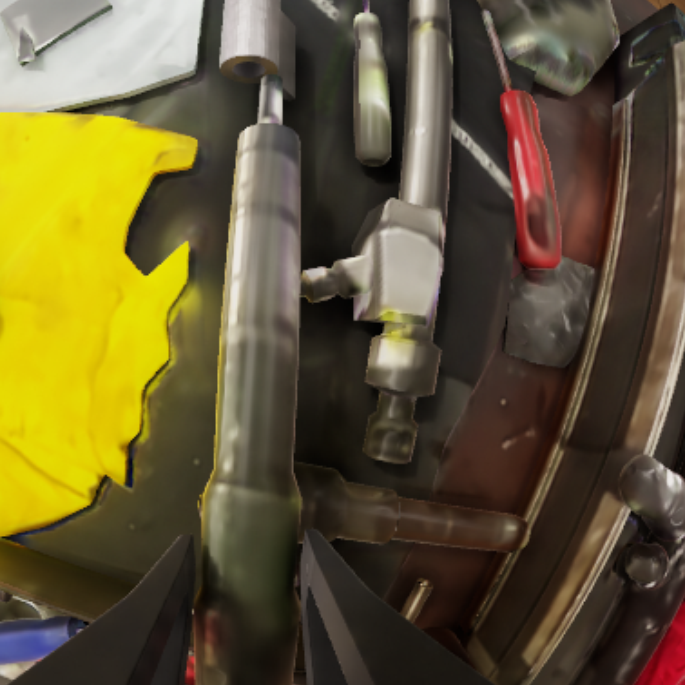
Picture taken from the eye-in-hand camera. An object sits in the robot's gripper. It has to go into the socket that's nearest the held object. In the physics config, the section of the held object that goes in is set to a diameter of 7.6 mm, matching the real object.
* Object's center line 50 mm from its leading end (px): (266, 198)
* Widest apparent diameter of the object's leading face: 21 px
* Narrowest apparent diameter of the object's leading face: 14 px
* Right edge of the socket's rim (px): (265, 70)
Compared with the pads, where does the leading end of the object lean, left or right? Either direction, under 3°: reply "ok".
ok
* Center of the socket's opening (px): (248, 69)
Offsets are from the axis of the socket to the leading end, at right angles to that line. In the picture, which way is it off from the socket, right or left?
right
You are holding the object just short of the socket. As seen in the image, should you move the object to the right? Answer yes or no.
No
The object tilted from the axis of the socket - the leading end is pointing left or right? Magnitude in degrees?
Right, 1°
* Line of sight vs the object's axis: 45°
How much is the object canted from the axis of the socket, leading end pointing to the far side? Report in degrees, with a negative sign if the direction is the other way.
+15
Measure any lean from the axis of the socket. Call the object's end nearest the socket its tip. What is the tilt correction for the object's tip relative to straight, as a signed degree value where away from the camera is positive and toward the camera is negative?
-15°
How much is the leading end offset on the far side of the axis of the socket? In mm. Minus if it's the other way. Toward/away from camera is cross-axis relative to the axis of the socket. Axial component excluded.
+4.0
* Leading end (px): (272, 79)
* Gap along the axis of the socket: 1.6 mm
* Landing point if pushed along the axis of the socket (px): (272, 76)
